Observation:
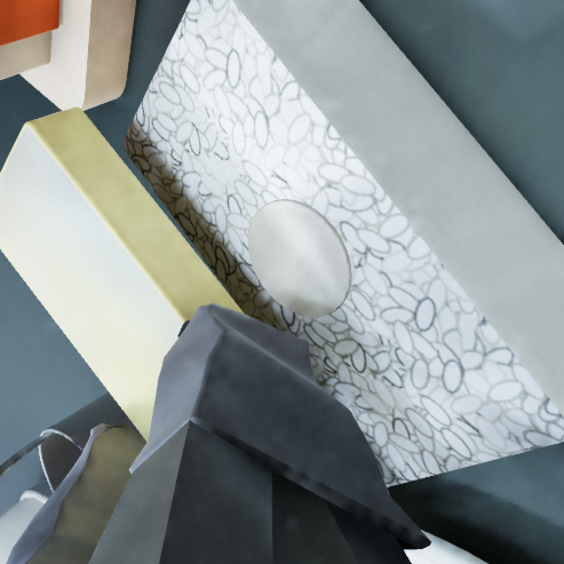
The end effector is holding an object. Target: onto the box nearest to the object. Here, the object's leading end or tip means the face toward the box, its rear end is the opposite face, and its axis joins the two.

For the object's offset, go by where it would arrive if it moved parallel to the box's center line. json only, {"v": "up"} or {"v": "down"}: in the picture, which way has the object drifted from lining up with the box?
{"v": "down"}
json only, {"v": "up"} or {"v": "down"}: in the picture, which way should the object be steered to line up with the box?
{"v": "up"}
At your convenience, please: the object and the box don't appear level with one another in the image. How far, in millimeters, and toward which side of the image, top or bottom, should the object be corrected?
Toward the top, 1.0 mm
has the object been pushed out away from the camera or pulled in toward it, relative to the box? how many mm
pushed out away from the camera, 20.6 mm
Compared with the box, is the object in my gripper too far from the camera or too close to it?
It's too far from the camera.
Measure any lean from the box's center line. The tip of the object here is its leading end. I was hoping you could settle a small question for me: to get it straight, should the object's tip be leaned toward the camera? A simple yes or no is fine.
Yes
